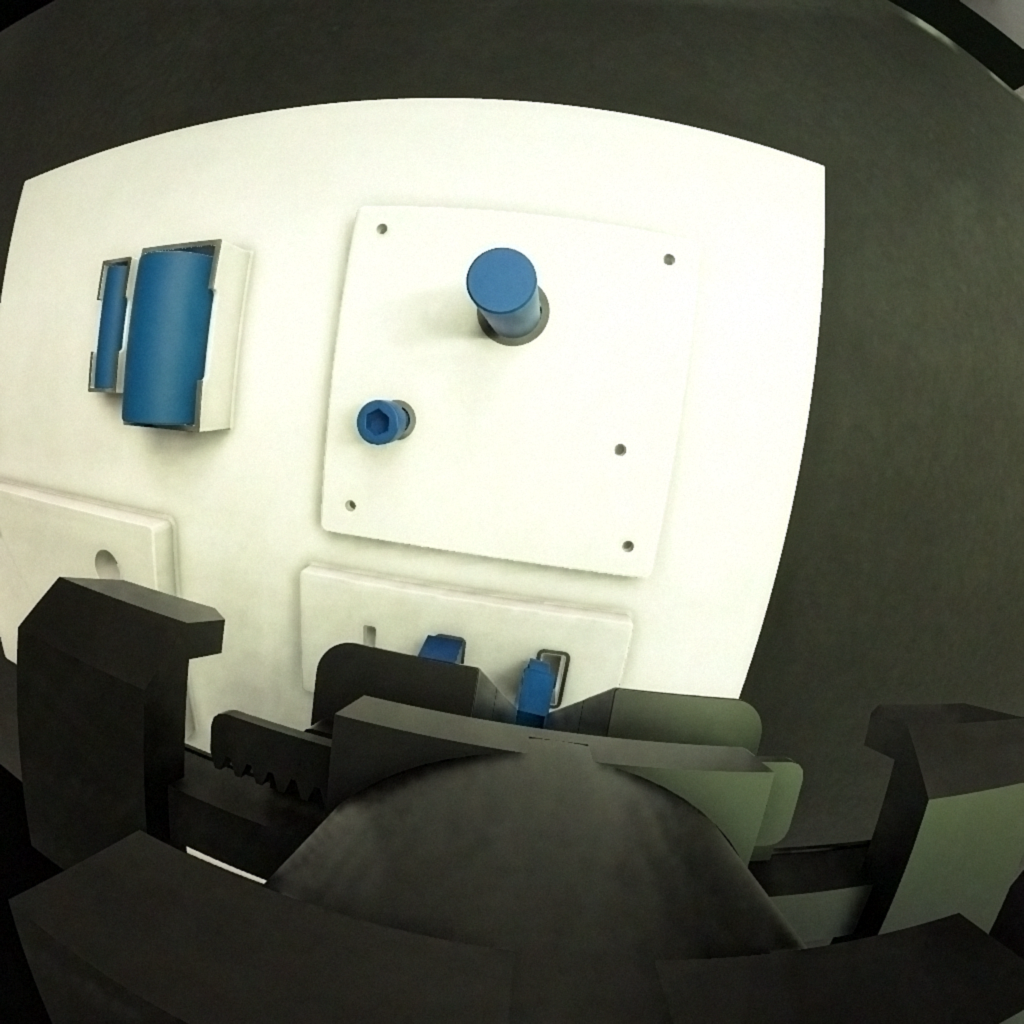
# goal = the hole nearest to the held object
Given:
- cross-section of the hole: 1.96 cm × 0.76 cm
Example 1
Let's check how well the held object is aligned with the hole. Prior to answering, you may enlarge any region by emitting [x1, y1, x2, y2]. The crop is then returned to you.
[460, 630, 590, 760]
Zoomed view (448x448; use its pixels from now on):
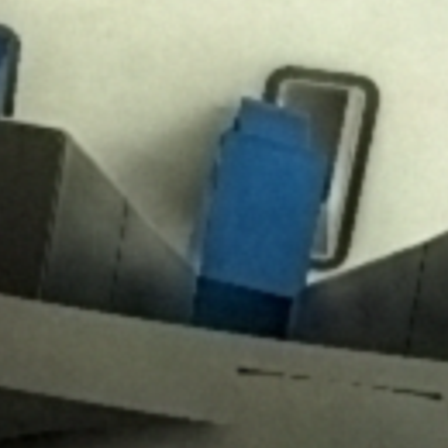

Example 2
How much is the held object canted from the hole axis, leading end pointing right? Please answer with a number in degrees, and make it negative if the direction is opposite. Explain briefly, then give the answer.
Leading end at (251,181)
20 mm back along its center line: (240,294)
If it were straight, that would be at (243,293)
The difference has a component of 3.6 px left
At about 11.33 px/mm, that's 3.6 / 11.33 = 0.3 mm
Its tail end leans asin(0.3 / 20) = 1° that way, so its leading end points right
=> 1

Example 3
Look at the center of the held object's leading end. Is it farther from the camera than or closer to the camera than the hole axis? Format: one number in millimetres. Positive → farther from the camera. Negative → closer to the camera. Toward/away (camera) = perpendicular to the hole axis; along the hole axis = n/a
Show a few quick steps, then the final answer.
Leading end at (251,181), hole at (307,172)
Gap along the axis ≈ 2.9 mm
Pushed straight in, it lands at (252,167)
Its miss has a component of 3.2 px closer to the camera
Scale that way ≈ 8.56 px/mm
Offset = 3.2 / 8.56 = 0.4 mm
=> -0.4

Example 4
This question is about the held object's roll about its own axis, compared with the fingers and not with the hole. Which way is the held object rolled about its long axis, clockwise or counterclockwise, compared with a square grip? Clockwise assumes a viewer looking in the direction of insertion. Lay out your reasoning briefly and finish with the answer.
Across its leading end, its midline runs from (218,173) to (284,189)
Square in the fingers, that would run from (217,176) to (285,186)
So it's rolled about 7° clockwise
=> Clockwise

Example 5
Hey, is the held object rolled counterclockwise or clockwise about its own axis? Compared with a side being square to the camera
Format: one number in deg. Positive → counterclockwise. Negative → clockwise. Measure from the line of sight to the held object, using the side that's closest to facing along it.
-10

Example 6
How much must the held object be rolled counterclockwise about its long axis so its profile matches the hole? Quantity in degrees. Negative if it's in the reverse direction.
7

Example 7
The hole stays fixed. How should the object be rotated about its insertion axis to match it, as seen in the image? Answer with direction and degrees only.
counterclockwise 7 degrees
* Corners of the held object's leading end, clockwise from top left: (242,96), (309,113), (260,262), (195,246)
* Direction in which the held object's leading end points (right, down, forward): [0.09, -0.21, 0.97]
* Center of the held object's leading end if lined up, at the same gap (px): (307,186)
